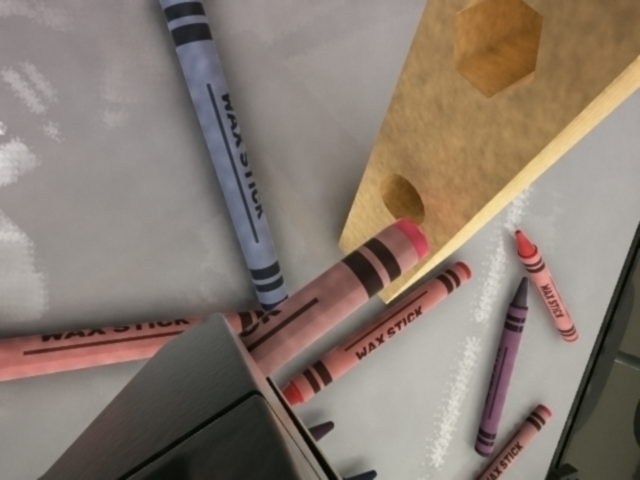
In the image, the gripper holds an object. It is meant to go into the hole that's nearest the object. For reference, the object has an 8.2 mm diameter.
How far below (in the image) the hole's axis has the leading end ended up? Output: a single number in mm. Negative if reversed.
+6.8

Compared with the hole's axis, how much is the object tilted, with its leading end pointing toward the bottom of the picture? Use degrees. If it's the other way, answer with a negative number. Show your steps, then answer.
Leading end at (414, 235)
30 mm back along its center line: (276, 337)
If it were straight, that would be at (275, 335)
The difference has a component of 4.0 px toward the bottom of the picture
At about 6.39 px/mm, that's 4.0 / 6.39 = 0.6 mm
Its tail end leans asin(0.6 / 30) = 1° that way, so its leading end points toward the top of the picture
Answer: -1

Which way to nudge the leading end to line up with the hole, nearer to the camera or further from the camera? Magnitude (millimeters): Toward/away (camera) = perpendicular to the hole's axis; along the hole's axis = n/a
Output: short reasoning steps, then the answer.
Leading end at (414, 235), hole at (401, 200)
Gap along the axis ≈ 6.2 mm
Pushed straight in, it lands at (438, 217)
Its miss has a component of 20.4 px nearer to the camera
Scale that way ≈ 3.0 px/mm
Offset = 20.4 / 3.0 = 6.8 mm
Answer: Further, 6.8 mm

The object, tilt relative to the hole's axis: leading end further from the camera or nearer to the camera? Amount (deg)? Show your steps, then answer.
If it were straight, the object would be seen about 59° from end-on
It's seen about 67° from end-on
Its tail end leans 67 - 59 = 8° further from the camera, so its leading end points nearer to the camera
Answer: Nearer, 8 degrees
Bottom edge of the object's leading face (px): (428, 253)
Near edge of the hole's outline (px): (415, 188)
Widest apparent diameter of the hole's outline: 62 px
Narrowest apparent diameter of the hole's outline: 34 px
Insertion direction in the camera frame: [0.79, -0.51, 0.33]
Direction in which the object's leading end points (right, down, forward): [0.81, -0.56, 0.18]
